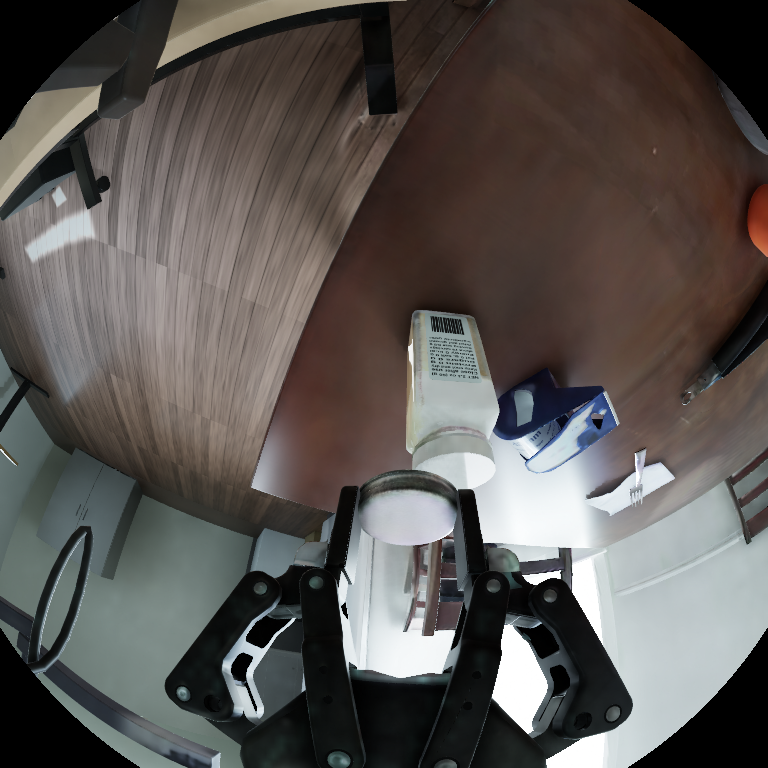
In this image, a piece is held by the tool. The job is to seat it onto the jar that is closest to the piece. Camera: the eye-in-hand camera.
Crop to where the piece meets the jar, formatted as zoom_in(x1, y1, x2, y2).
zoom_in(210, 360, 510, 660)
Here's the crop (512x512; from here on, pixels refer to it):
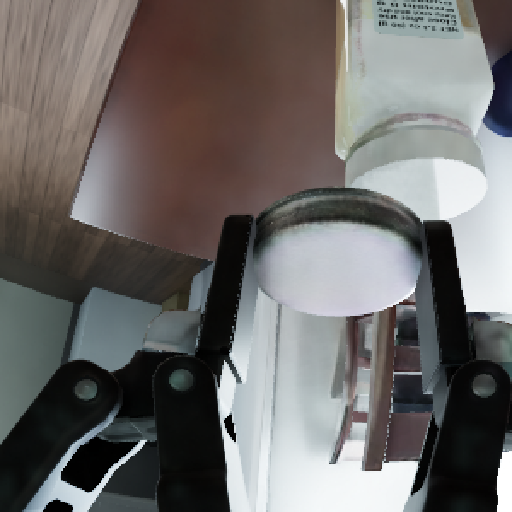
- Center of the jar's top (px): (416, 196)
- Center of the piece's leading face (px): (337, 242)
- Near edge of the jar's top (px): (420, 158)
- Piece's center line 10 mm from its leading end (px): (336, 275)
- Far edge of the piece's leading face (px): (343, 287)
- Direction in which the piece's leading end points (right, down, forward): [0.08, -0.53, 0.84]
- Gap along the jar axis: 14 mm
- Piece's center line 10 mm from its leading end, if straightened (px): (337, 279)
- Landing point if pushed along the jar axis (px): (338, 196)
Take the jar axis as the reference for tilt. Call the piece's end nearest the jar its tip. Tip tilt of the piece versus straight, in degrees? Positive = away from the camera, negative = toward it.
+13.0°
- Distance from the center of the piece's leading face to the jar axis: 21 mm
